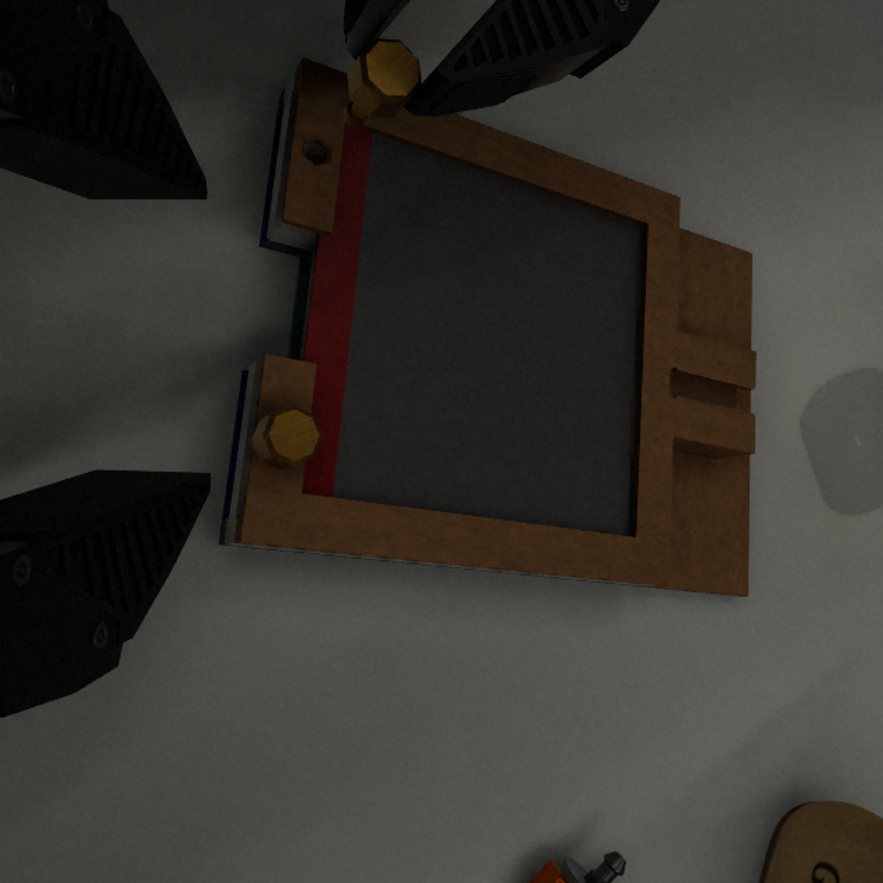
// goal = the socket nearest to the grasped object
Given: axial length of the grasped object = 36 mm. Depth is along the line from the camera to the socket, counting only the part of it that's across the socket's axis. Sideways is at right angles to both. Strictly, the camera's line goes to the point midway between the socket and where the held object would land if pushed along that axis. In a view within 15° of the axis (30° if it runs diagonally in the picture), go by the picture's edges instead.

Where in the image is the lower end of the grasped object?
[349, 121]

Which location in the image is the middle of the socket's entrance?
[316, 150]

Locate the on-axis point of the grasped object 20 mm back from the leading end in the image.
[371, 94]

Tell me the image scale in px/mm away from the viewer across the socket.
2.9

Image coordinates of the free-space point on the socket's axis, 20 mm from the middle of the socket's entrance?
[340, 120]

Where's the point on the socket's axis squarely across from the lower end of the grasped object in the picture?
[343, 116]

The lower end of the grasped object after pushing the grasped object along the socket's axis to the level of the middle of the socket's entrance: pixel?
[322, 154]

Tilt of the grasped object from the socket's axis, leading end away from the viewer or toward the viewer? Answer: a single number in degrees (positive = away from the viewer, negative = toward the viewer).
8

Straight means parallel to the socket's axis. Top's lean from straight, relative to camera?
8° toward the camera.

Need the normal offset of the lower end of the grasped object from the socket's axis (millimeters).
2.0

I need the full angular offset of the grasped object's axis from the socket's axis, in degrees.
8
